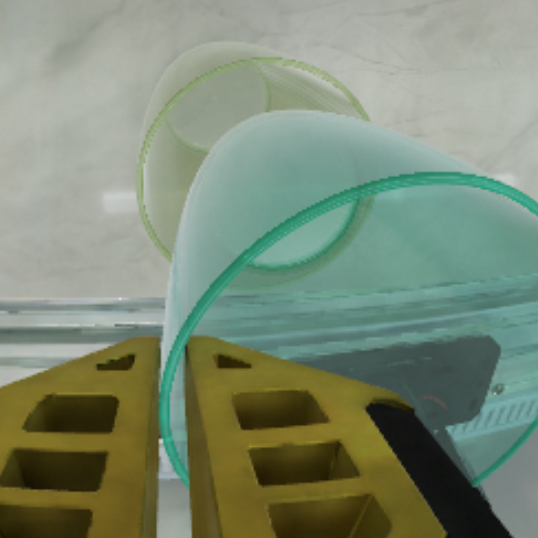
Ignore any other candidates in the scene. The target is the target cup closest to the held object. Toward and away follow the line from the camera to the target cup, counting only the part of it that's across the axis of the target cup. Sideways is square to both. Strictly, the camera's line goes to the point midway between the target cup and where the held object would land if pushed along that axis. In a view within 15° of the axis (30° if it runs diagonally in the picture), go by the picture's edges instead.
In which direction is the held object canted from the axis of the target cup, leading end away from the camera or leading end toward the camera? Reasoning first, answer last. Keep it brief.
If it were straight, the held object would be seen about 27° from end-on
It's seen about 23° from end-on
Its rear end leans 27 - 23 = 4° toward the camera, so its leading end points away from the camera
=> away

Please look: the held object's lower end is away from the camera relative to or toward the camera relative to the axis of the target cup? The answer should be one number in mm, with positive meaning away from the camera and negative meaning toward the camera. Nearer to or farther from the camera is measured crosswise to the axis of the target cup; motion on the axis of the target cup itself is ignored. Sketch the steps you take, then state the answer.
Leading end at x=279, y=192, target cup at x=263, y=184
Gap along the axis ≈ 2.9 mm
Pushed straight in, it lands at x=277, y=188
Its miss has a component of 10.8 px away from the camera
Scale that way ≈ 2.87 px/mm
Offset = 10.8 / 2.87 = 3.8 mm
=> 3.8

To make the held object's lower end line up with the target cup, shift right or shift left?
left
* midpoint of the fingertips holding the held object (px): x=171, y=358
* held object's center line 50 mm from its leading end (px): x=321, y=265
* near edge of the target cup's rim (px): x=202, y=82
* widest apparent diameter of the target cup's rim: 238 px
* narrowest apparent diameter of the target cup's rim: 216 px
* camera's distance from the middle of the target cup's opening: 18.4 cm
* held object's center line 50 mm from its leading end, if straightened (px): x=327, y=273
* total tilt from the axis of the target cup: 3°
